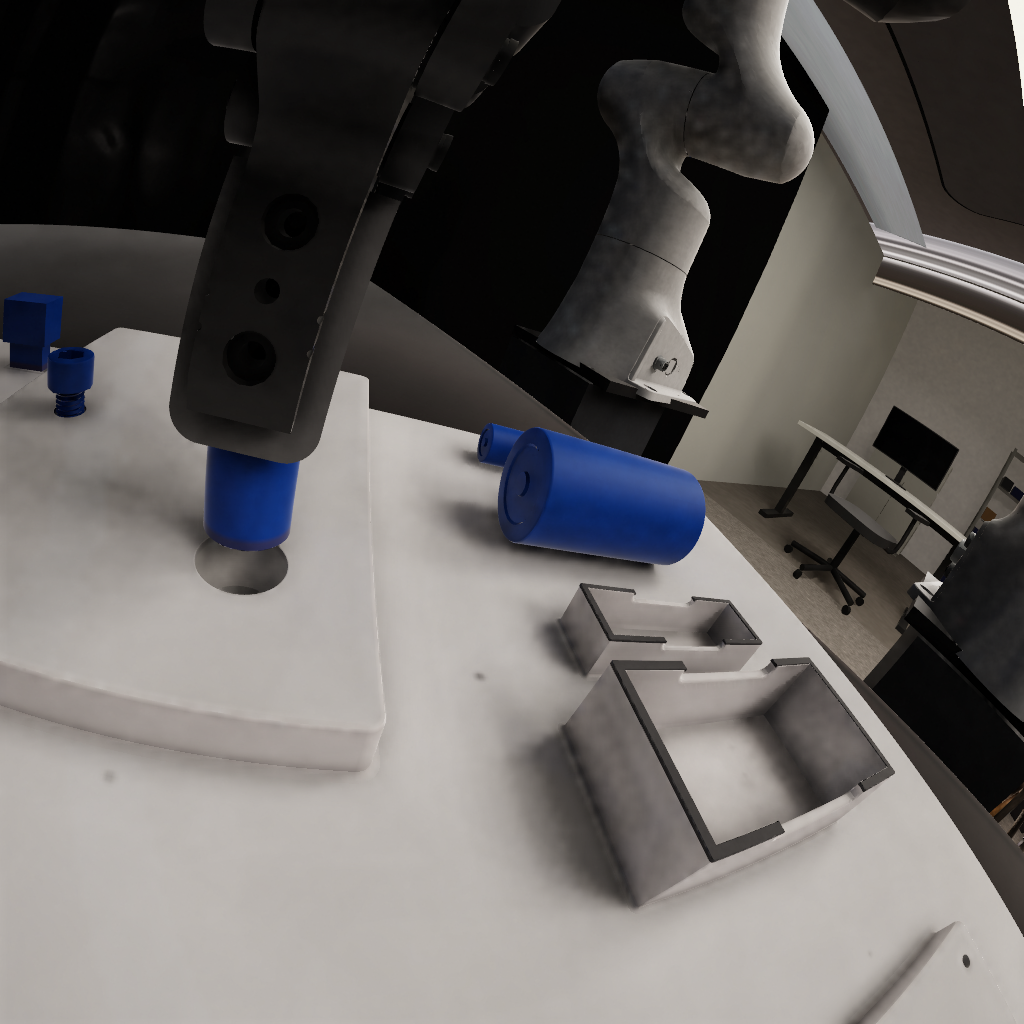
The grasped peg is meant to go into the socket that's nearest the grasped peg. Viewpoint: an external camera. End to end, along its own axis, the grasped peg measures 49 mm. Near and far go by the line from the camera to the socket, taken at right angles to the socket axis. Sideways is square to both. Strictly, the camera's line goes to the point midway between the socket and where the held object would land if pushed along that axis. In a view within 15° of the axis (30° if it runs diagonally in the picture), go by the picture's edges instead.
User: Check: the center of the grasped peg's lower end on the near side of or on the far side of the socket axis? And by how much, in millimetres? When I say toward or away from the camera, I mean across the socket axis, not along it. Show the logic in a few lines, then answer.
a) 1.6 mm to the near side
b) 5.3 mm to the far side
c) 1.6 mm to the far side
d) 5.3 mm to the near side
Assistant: Leading end at [246, 527], socket at [241, 560]
Gap along the axis ≈ 3.3 mm
Pushed straight in, it lands at [245, 542]
Its miss has a component of 18.7 px to the far side
Scale that way ≈ 3.52 px/mm
Offset = 18.7 / 3.52 = 5.3 mm
=> b
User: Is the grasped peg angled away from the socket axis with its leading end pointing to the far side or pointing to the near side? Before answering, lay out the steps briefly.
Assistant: If it were straight, the grasped peg would be seen about 54° from end-on
It's seen about 59° from end-on
Its upper end leans 59 - 54 = 5° to the far side, so its leading end points to the near side
=> Near side
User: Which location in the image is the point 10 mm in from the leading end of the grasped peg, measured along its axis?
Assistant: [251, 477]
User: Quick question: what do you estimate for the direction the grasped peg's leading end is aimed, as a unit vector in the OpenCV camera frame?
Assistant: [-0.31, 0.86, 0.39]
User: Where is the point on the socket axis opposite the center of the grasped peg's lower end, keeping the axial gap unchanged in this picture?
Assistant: [242, 545]
